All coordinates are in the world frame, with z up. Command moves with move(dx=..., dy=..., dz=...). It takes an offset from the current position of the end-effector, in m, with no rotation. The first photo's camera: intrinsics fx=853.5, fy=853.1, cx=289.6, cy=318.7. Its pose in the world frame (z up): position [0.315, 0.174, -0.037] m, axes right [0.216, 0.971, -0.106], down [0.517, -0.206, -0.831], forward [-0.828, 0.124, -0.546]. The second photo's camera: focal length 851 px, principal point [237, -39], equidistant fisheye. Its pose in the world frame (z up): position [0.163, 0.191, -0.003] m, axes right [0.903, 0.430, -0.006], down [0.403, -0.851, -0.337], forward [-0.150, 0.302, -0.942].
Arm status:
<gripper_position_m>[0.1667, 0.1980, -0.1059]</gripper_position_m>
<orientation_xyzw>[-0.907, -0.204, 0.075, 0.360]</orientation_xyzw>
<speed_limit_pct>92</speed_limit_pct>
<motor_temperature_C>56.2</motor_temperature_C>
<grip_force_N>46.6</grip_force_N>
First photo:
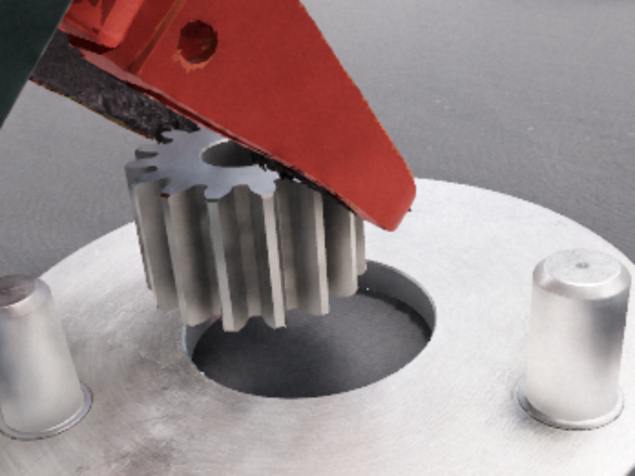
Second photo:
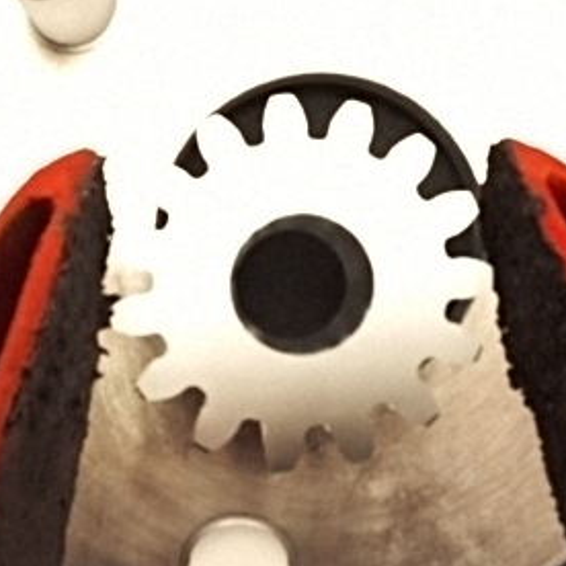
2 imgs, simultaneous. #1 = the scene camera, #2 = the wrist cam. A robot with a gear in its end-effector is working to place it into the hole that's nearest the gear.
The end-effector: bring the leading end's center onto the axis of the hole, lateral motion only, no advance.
move(dx=0.0020, dy=0.0088, dz=0.0000)

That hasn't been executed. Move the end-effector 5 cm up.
move(dx=0.0000, dy=0.0000, dz=0.0500)
